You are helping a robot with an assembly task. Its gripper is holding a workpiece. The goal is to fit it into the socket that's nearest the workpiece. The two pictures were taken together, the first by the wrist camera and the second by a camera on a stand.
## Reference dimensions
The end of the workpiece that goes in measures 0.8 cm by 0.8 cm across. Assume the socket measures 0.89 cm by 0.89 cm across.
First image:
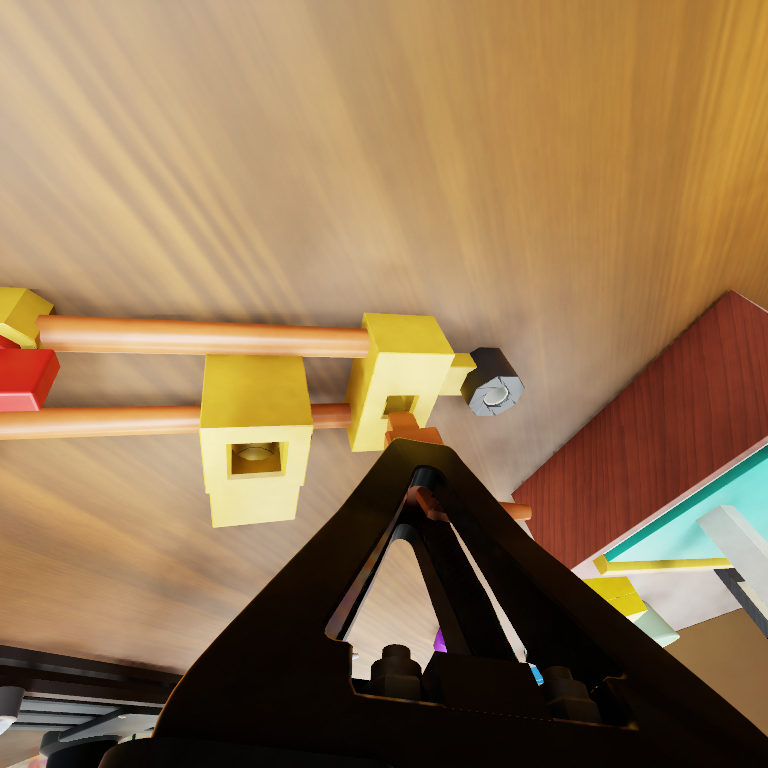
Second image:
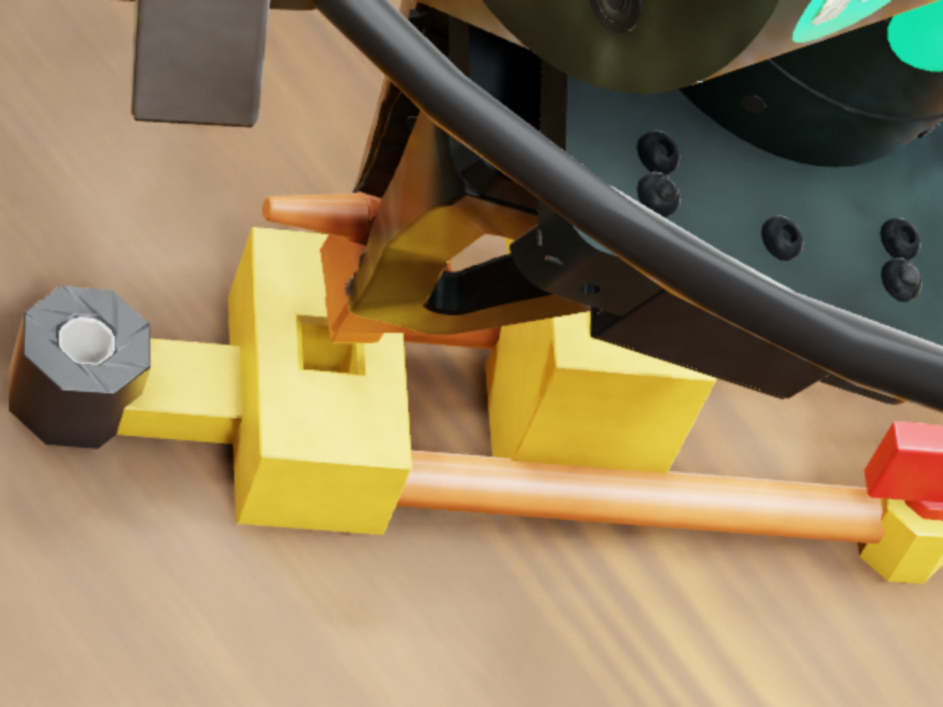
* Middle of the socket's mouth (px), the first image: x=399, y=407
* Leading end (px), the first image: x=397, y=418
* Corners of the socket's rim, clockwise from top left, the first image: x=388, y=396, x=417, y=396, x=409, y=417, x=382, y=417
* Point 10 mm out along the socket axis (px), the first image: x=408, y=431
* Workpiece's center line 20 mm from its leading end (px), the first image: x=414, y=464
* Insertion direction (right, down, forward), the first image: [-0.24, -0.68, 0.69]
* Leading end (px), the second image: x=346, y=327
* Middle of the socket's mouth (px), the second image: x=330, y=345
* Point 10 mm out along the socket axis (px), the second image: x=344, y=309
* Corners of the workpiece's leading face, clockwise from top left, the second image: x=323, y=307, x=364, y=308, x=370, y=347, x=328, y=347
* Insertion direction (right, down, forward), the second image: [-0.24, 0.56, 0.79]
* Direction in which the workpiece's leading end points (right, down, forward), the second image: [-0.31, 0.43, 0.85]
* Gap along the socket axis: 4.1 mm
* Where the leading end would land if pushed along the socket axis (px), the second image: x=341, y=342
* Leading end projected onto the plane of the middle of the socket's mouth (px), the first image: x=394, y=409

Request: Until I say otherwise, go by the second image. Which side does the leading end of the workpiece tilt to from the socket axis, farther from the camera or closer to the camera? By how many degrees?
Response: 7° farther

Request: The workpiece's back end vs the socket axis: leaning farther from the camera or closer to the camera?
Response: Closer

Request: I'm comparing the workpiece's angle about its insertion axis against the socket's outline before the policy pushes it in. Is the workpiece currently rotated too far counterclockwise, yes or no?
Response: Yes.

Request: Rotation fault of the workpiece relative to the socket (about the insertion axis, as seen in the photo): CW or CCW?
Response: CCW

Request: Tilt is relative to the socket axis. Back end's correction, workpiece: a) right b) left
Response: b

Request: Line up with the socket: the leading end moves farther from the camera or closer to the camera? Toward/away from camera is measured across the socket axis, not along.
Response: Closer
